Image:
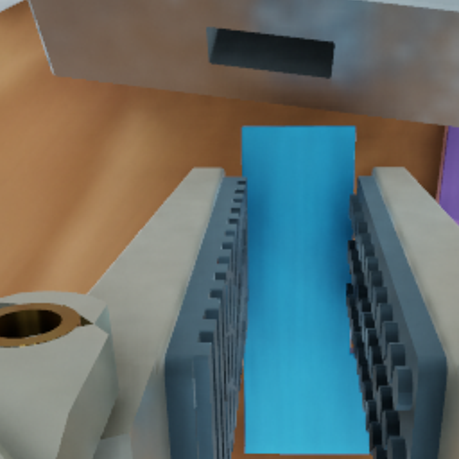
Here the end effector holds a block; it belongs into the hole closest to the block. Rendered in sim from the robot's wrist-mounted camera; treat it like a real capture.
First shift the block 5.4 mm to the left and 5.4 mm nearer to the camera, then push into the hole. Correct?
Not yet. Swing the block's tail end 11.5° to the left and 36.4° nearer to the camera, pivoting on its leading end. Then make that move, and slide it straight in.
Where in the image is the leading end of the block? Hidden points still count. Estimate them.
(298, 127)
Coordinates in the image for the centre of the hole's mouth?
(270, 53)
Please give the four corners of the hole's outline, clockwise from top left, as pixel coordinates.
(206, 26), (335, 42), (331, 78), (209, 63)
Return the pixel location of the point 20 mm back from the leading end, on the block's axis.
(297, 279)
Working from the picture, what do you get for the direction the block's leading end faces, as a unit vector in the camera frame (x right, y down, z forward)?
[0.00, -0.97, -0.24]
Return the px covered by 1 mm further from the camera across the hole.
6.0
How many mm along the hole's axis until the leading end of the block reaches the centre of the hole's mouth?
6.0 mm
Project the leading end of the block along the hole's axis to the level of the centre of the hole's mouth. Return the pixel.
(304, 92)
